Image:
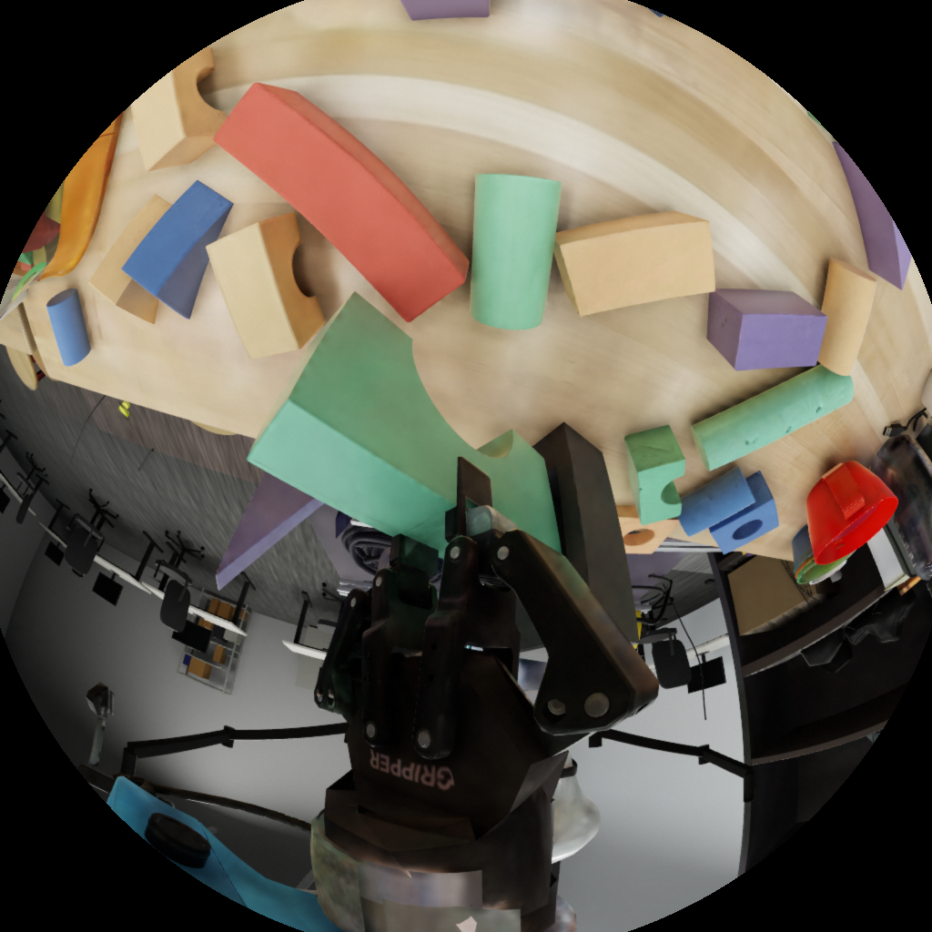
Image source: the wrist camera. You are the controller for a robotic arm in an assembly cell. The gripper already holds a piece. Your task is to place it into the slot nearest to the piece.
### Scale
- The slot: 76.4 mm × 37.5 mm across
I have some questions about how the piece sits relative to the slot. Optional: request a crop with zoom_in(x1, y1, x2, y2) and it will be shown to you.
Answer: zoom_in(230, 260, 670, 700)
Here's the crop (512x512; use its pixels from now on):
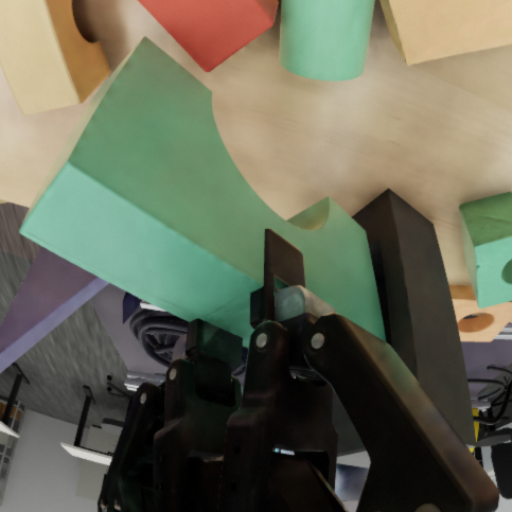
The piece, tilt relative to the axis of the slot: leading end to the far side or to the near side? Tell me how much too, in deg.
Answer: far side, 13°
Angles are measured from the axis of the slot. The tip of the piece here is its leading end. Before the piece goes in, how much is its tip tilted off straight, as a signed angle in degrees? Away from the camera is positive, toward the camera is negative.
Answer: +13°
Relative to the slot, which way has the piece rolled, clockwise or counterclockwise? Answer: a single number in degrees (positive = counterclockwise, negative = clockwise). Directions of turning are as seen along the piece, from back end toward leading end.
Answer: 1
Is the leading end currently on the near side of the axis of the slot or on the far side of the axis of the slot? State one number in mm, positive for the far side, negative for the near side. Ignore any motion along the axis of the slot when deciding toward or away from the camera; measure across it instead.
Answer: 0.0
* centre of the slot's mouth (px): (360, 308)
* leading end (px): (347, 301)
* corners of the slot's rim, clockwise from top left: (335, 269), (379, 238), (393, 361), (336, 385)
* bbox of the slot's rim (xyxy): [335, 238, 393, 385]
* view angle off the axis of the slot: 51°
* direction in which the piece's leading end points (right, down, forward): [0.66, 0.47, 0.59]
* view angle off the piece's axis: 40°
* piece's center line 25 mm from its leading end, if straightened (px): (311, 282)
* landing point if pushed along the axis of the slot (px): (360, 308)
